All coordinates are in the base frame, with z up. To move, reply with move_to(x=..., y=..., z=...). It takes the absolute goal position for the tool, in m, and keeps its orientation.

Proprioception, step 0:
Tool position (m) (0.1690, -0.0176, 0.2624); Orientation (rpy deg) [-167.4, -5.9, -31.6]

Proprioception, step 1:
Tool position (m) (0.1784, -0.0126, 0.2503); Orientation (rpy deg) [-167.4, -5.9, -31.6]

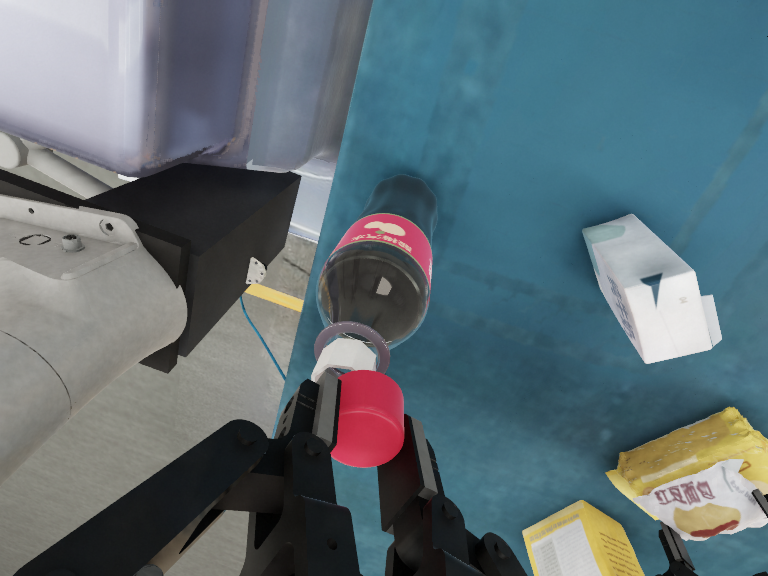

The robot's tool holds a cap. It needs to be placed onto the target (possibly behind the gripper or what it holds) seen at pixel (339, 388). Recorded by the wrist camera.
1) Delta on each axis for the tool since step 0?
(0.0094, 0.0050, -0.0121)
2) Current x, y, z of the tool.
(0.1784, -0.0126, 0.2503)
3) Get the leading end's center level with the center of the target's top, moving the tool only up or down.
move_to(x=0.1784, y=-0.0126, z=0.2480)
